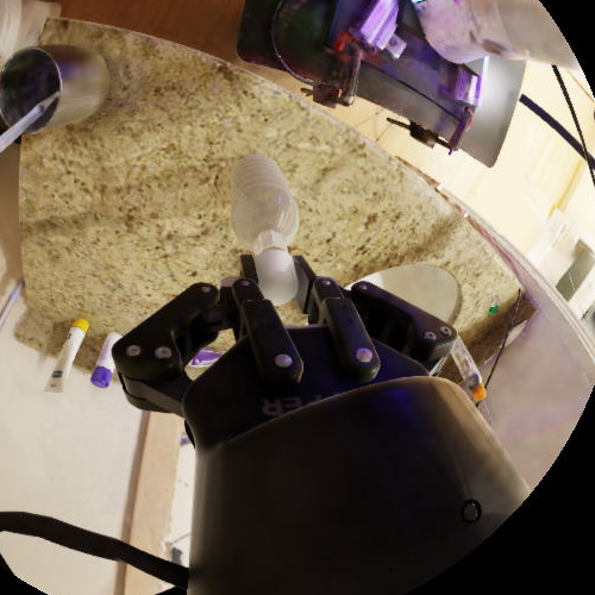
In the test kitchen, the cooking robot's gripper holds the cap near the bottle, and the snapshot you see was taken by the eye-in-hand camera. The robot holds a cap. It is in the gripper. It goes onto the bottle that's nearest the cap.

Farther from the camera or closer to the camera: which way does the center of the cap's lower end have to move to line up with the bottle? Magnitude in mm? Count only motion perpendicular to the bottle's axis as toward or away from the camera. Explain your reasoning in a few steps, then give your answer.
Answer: Leading end at [271, 266], bottle at [272, 258]
Gap along the axis ≈ 13.9 mm
Pushed straight on, it lands at [269, 253]
Its miss has a component of 5.4 px closer to the camera
Scale that way ≈ 1.18 px/mm
Offset = 5.4 / 1.18 = 4.6 mm
Final answer: farther, 4.6 mm
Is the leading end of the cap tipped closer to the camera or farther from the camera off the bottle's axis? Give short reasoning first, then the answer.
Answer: If it were straight, the cap would be seen about 39° from end-on
It's seen about 46° from end-on
Its tail end leans 46 - 39 = 7° farther from the camera, so its leading end points closer to the camera
Final answer: closer
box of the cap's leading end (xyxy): [248, 249, 293, 281]
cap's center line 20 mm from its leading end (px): [275, 290]
